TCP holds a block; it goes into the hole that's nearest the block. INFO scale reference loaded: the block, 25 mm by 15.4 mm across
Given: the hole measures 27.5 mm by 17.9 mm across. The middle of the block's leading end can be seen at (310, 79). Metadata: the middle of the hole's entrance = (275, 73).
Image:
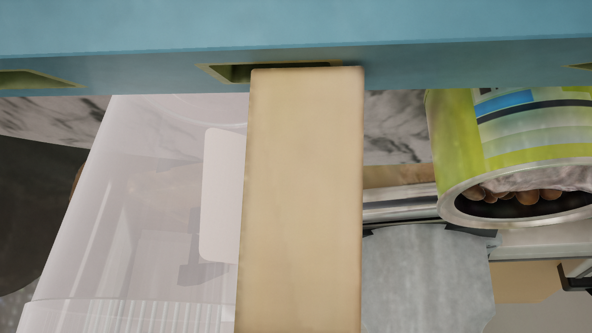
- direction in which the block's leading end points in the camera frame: [0.04, -0.98, 0.17]
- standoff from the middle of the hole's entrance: 2.0 mm
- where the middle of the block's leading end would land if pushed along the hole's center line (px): (310, 71)
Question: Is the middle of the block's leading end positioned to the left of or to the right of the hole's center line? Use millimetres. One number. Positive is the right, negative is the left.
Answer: 8.4
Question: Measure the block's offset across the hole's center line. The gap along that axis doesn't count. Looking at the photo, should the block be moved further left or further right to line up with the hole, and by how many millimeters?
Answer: Further left, 8.4 mm
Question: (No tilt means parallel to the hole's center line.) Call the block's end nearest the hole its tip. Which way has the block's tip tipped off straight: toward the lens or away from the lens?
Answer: Away from the lens, by 9.6°.
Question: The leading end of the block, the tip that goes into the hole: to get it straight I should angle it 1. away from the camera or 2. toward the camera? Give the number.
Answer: 2
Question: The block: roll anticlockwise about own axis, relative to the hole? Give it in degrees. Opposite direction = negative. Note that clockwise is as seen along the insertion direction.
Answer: 0.7
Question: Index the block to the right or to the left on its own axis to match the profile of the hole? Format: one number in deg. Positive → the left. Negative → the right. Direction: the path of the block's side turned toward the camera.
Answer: -0.7
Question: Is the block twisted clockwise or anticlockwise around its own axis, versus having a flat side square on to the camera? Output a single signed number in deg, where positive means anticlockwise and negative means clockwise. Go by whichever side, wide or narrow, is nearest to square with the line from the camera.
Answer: 7.9
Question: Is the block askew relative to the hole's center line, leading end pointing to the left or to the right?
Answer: right
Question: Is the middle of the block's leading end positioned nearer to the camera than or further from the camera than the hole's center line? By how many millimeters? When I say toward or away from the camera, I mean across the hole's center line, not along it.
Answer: 2.5 mm nearer
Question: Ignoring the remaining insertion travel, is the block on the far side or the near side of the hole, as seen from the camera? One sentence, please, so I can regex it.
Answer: It is on the near side.
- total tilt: 9.7°
